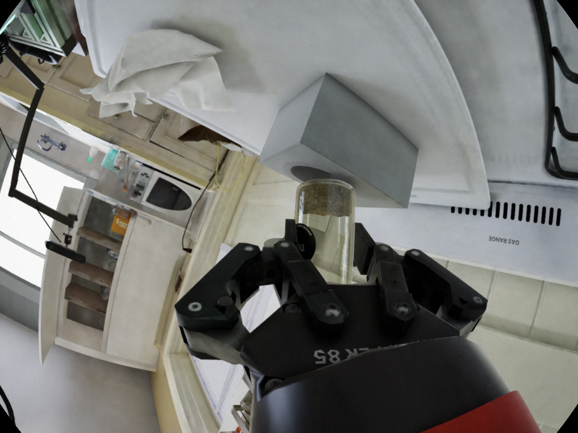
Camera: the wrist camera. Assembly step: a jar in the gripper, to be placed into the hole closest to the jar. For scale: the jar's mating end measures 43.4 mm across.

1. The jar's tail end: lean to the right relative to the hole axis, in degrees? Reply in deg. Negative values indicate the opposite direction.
15
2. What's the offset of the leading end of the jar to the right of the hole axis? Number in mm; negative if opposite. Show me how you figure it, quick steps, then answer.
Leading end at (326, 186), hole at (318, 179)
Gap along the axis ≈ 6.5 mm
Pushed straight in, it lands at (328, 178)
Its miss has a component of 9.3 px to the right
Scale that way ≈ 1.31 px/mm
Offset = 9.3 / 1.31 = 7.1 mm
Answer: 7.1
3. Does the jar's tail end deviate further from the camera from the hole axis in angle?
no
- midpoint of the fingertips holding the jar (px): (321, 232)
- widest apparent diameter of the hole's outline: 60 px
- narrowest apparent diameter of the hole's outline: 18 px
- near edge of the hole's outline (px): (320, 169)
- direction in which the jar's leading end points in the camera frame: [0.07, -0.98, 0.16]
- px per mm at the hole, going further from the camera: 0.4
